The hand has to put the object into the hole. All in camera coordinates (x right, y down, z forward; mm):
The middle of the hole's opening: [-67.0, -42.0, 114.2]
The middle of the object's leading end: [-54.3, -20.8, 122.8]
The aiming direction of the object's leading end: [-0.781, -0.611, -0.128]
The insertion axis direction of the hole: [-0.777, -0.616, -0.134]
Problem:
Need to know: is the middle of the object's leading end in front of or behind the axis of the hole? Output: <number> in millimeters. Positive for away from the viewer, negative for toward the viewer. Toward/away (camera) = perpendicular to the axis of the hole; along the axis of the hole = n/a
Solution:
6
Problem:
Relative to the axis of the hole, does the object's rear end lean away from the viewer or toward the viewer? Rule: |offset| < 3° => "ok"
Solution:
ok
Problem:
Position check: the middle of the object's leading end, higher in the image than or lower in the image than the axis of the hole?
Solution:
Lower
